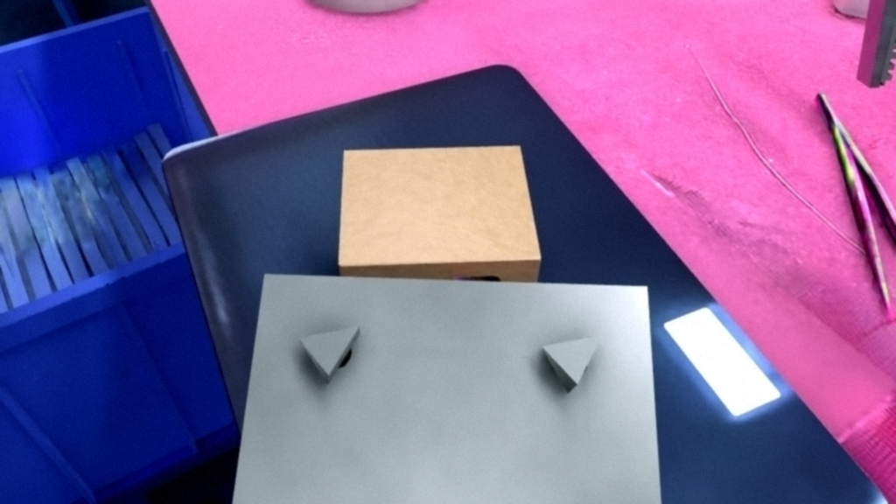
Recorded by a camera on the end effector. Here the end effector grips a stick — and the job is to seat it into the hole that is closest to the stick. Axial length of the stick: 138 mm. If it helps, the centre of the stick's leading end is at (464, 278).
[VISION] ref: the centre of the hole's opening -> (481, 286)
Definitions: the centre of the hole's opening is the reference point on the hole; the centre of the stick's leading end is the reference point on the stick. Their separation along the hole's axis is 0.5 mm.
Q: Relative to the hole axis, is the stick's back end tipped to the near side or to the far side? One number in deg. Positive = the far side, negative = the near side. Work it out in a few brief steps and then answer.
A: If it were straight, the stick would be seen about 51° from end-on
It's seen about 41° from end-on
Its back end leans 51 - 41 = 10° to the near side, so its leading end points to the far side
Answer: -10

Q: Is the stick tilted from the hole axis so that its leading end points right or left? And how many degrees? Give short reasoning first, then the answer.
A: Leading end at (464, 278)
10 mm back along its center line: (463, 301)
If it were straight, that would be at (467, 305)
The difference has a component of 2.9 px left
At about 3.5 px/mm, that's 2.9 / 3.5 = 0.8 mm
Its back end leans asin(0.8 / 10) = 5° that way, so its leading end points right
Answer: 5 degrees right

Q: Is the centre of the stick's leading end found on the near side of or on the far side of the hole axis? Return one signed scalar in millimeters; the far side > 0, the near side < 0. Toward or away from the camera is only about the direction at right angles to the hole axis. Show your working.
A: Leading end at (464, 278), hole at (481, 286)
Gap along the axis ≈ 0.5 mm
Pushed straight in, it lands at (464, 277)
Its miss has a component of 10.8 px to the near side
Scale that way ≈ 2.11 px/mm
Offset = 10.8 / 2.11 = 5.1 mm
Answer: -5.1
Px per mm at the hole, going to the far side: 2.1
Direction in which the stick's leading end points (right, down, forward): [0.04, -0.63, 0.77]
